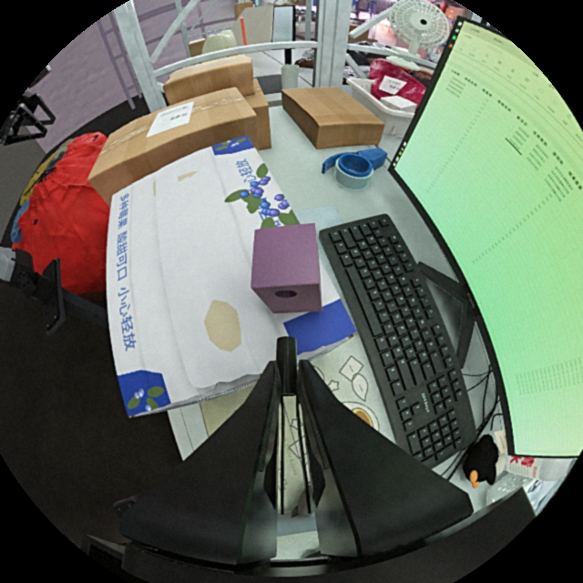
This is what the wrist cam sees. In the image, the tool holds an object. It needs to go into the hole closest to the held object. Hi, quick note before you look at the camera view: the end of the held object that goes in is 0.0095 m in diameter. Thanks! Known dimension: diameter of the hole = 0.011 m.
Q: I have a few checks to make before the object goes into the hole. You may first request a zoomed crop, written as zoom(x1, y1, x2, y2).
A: zoom(210, 250, 370, 410)
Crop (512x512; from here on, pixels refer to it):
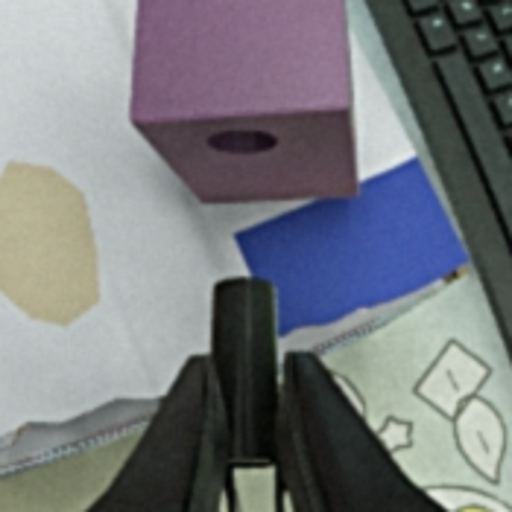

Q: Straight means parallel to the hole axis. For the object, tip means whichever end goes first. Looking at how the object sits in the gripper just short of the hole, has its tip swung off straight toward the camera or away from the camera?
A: Its tip has swung 12° away from the camera.

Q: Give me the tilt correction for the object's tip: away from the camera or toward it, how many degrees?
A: Toward the camera, 12°

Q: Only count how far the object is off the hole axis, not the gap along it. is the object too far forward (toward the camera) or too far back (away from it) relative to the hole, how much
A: too far forward, 4.2 mm
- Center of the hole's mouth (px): [242, 142]
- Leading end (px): [243, 287]
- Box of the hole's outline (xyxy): [206, 129, 278, 153]
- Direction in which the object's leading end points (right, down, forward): [-0.01, -0.84, 0.54]
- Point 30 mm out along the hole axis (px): [243, 334]
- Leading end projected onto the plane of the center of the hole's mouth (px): [242, 132]
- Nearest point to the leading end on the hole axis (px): [243, 292]
